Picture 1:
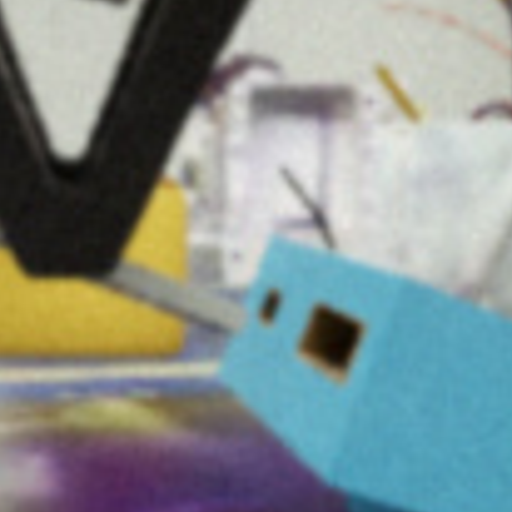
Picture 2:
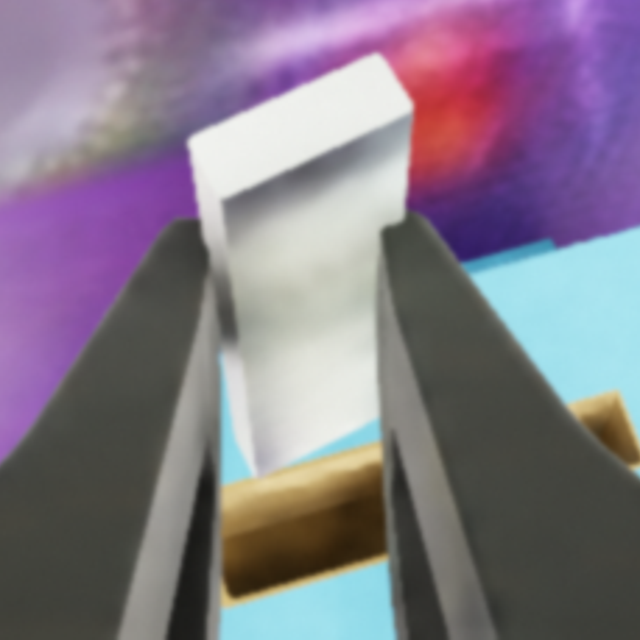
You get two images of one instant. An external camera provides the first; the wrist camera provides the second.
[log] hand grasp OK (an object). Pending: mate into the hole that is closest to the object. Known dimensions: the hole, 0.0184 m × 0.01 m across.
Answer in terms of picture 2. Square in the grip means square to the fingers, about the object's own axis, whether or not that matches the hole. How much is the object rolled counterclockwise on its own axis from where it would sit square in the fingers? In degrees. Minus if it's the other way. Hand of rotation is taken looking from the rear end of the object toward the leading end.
25.7

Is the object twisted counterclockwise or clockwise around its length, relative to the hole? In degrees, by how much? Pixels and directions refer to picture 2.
counterclockwise, 11.5°

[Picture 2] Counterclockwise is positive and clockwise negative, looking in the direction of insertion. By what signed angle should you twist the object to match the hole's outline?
-11.5°

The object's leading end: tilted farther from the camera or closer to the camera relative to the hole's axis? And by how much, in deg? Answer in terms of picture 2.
farther, 0.9°

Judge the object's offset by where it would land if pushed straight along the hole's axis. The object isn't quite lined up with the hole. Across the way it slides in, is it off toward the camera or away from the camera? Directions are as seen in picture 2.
away

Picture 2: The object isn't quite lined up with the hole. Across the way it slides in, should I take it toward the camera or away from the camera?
toward

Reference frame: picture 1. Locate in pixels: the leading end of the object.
[231, 321]

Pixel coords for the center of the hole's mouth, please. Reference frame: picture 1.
[328, 340]

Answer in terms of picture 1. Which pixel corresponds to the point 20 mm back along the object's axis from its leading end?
[127, 279]

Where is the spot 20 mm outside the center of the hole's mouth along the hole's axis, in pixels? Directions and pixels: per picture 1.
[228, 302]

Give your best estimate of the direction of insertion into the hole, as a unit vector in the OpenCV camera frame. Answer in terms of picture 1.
[0.90, 0.37, 0.21]

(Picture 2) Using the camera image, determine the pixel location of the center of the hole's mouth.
[309, 521]

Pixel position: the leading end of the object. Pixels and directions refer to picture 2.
[311, 423]

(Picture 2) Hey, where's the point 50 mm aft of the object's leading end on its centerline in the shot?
[304, 160]

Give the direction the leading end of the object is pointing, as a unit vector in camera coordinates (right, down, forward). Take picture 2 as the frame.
[0.02, 0.56, 0.83]

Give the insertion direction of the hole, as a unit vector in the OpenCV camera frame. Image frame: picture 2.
[0.04, 0.57, 0.82]

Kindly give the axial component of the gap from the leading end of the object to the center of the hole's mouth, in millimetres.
17.7 mm

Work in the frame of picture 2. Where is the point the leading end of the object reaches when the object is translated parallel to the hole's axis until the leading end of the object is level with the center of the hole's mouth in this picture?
[315, 485]

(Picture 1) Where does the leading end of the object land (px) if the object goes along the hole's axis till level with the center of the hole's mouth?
[318, 354]

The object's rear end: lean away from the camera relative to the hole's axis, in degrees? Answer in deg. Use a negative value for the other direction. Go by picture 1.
0.6

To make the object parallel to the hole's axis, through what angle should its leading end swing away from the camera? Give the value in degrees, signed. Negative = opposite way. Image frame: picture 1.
0.6
